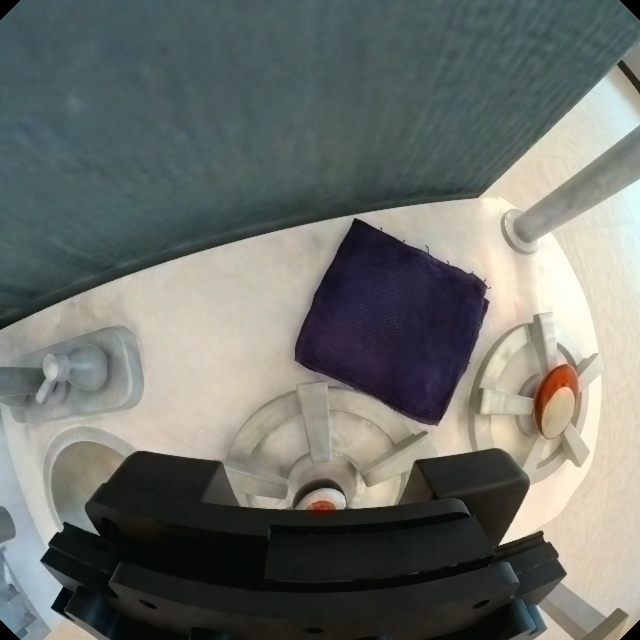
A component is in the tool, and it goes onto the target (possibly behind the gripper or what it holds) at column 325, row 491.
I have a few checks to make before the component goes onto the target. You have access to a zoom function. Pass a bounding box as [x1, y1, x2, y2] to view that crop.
[270, 410, 400, 540]
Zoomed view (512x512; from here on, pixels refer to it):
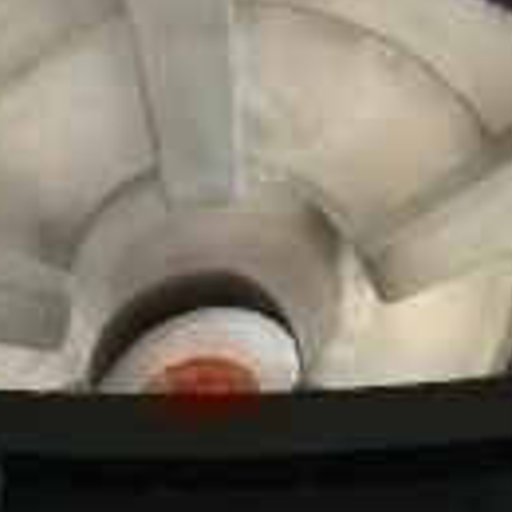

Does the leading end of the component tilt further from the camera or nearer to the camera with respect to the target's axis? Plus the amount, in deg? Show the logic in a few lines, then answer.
If it were straight, the component would be seen about 27° from end-on
It's seen about 18° from end-on
Its tail end leans 27 - 18 = 9° nearer to the camera, so its leading end points further from the camera
Final answer: 9 degrees further

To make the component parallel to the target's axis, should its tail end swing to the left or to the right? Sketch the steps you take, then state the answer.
Leading end at (186, 366)
10 mm back along its center line: (193, 386)
If it were straight, that would be at (188, 397)
The difference has a component of 5.6 px to the right
At about 7.15 px/mm, that's 5.6 / 7.15 = 0.8 mm
Its tail end leans asin(0.8 / 10) = 5° that way, so its leading end points to the left
Final answer: left

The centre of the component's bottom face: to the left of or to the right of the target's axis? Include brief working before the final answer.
Leading end at (186, 366), target at (220, 320)
Gap along the axis ≈ 10.3 mm
Pushed straight on, it lands at (184, 338)
Its miss has a component of 36.7 px to the left
Scale that way ≈ 6.43 px/mm
Offset = 36.7 / 6.43 = 5.7 mm
Final answer: left

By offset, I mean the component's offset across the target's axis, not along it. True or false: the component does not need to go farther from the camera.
True

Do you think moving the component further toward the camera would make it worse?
No
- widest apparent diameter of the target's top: 226 px
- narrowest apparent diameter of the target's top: 194 px
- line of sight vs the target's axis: 25 degrees
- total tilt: 10 degrees
